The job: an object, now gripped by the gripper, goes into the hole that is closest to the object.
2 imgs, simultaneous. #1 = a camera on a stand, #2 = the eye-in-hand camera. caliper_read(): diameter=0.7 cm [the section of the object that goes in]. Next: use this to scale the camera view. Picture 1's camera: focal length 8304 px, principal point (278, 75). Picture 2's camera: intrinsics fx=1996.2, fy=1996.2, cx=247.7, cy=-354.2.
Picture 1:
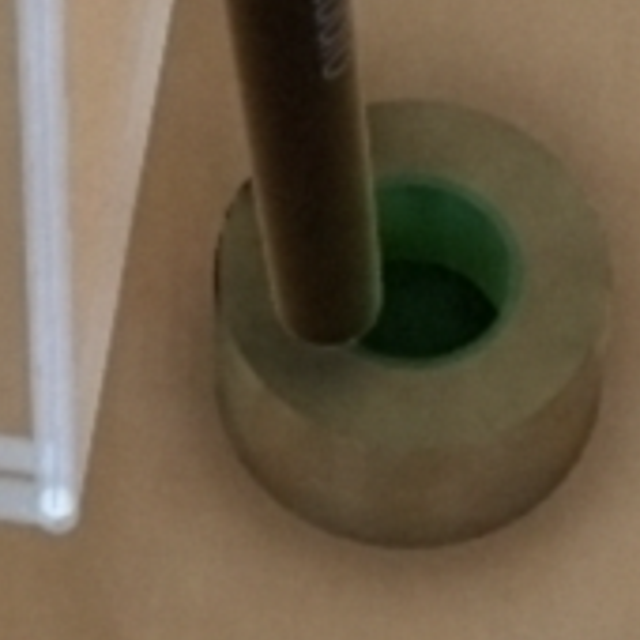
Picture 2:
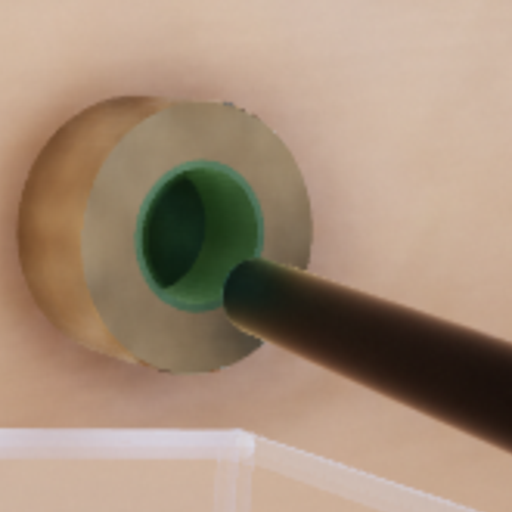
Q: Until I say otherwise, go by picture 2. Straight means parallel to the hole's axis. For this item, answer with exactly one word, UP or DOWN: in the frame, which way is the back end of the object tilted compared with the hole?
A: DOWN

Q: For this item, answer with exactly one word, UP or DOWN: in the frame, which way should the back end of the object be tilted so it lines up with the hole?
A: UP

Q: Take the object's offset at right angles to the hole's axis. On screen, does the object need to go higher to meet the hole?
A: Yes

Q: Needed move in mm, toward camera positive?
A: 4.9 mm
